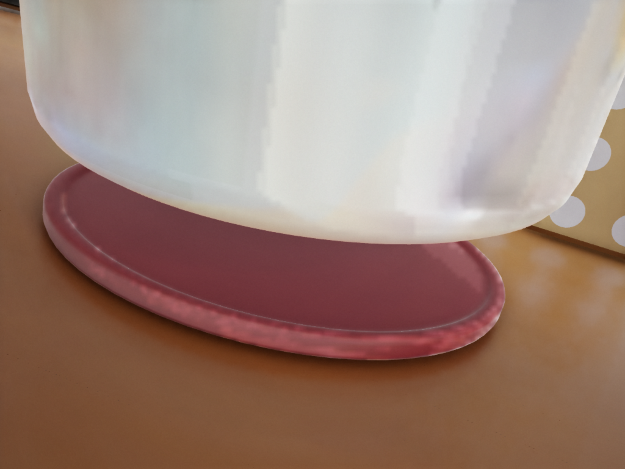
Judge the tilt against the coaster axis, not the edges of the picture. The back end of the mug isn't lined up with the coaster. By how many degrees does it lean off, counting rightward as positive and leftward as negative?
-5°

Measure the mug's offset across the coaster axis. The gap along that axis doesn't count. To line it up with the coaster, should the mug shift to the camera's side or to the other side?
the other side

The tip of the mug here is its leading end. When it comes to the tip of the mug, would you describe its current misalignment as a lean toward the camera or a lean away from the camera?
Away

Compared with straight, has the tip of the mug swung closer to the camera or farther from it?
farther

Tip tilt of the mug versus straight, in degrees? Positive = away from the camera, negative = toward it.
+7°
